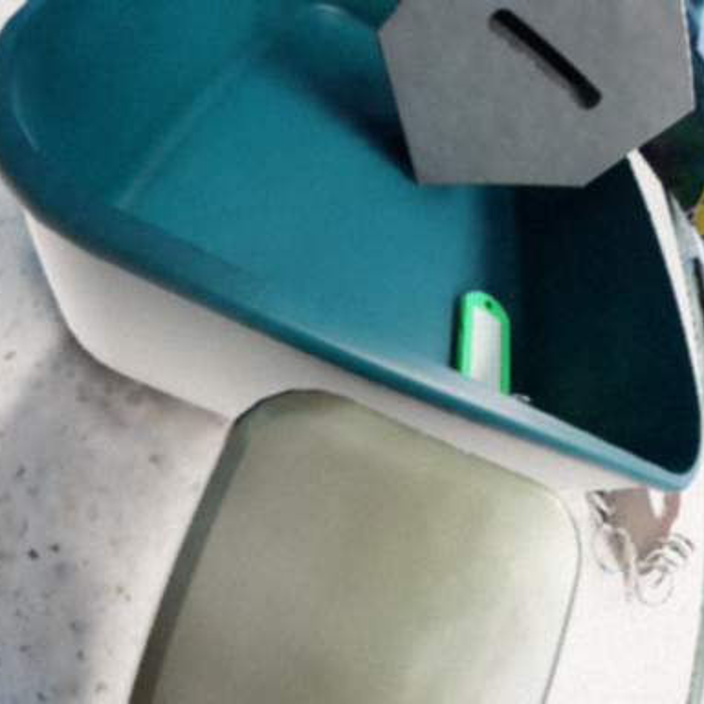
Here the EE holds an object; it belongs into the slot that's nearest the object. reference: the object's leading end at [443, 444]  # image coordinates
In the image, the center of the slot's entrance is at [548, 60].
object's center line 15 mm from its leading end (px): [403, 572]
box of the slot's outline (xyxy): [488, 8, 601, 109]
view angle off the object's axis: 71 deg
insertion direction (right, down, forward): [0.10, -0.86, 0.50]
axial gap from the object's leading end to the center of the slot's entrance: 121.1 mm
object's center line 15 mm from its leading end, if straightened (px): [430, 577]
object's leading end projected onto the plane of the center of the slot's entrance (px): [473, 46]
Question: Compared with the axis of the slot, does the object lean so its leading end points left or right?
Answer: right
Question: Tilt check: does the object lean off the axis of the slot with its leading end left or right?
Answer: right
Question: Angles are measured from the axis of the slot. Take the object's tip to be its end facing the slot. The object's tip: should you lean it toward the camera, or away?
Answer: toward
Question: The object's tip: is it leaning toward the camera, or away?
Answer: away
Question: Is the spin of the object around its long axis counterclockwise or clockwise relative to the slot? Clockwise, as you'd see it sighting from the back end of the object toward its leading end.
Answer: counterclockwise
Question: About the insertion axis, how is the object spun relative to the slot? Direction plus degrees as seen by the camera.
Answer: CCW 12°
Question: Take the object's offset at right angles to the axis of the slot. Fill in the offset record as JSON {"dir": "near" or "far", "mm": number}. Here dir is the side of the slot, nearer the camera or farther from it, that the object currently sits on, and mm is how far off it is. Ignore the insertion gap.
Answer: {"dir": "near", "mm": 7.9}
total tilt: 11 deg
